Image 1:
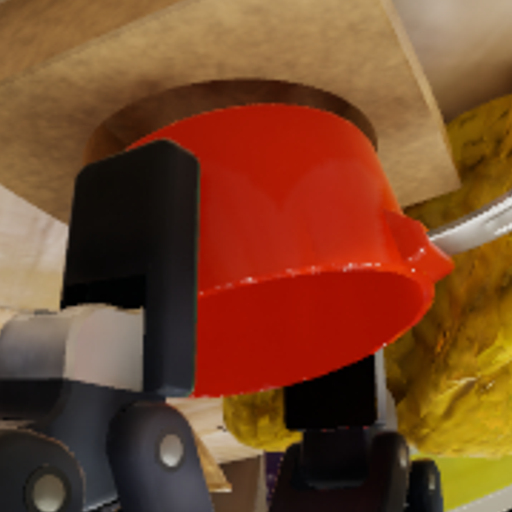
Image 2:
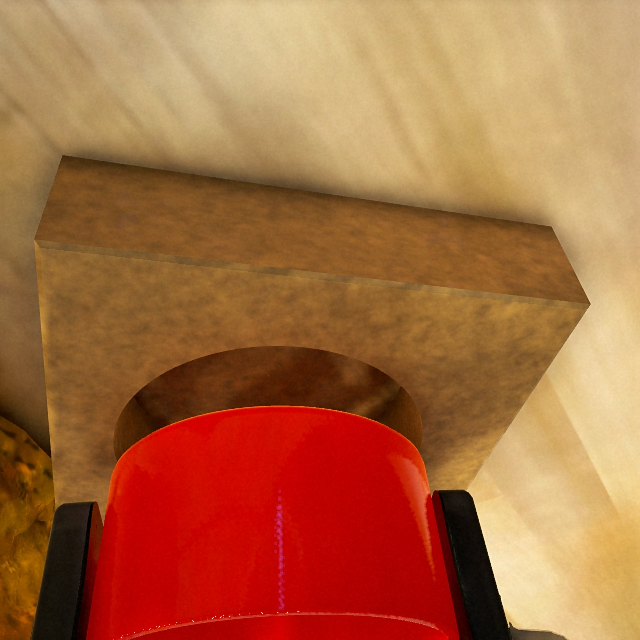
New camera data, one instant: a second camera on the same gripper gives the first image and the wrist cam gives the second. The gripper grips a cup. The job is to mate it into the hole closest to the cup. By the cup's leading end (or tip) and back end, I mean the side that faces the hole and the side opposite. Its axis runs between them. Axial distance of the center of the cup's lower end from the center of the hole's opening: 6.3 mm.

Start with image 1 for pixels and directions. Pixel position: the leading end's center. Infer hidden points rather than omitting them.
(233, 197)
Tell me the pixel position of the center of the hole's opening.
(231, 170)
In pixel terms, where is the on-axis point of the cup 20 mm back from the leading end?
(253, 283)
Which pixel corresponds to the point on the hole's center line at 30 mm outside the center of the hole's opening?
(240, 306)
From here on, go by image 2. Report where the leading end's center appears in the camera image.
(270, 476)
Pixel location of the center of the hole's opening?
(271, 449)
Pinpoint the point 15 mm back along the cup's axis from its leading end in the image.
(272, 552)
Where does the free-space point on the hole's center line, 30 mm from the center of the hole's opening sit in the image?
(275, 594)
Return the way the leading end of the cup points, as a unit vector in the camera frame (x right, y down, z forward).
[-0.07, -0.81, 0.59]
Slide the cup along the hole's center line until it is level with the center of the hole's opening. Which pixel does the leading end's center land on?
(269, 449)
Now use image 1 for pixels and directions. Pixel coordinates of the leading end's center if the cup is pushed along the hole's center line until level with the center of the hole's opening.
(231, 170)
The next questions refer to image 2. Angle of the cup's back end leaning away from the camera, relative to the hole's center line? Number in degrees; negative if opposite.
9
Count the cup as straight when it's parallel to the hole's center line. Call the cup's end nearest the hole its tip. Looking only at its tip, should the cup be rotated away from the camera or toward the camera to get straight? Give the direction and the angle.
Away from the camera, 9°
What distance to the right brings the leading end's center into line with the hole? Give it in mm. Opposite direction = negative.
0
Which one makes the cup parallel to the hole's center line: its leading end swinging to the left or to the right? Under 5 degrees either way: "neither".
neither
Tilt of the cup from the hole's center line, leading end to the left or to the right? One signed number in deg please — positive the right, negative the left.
0
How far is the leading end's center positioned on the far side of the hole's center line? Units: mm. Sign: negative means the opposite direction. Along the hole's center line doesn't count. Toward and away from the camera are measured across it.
0
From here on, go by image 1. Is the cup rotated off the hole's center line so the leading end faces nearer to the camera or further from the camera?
Further
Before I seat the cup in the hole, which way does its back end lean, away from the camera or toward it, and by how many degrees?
Toward the camera, by 5 degrees.
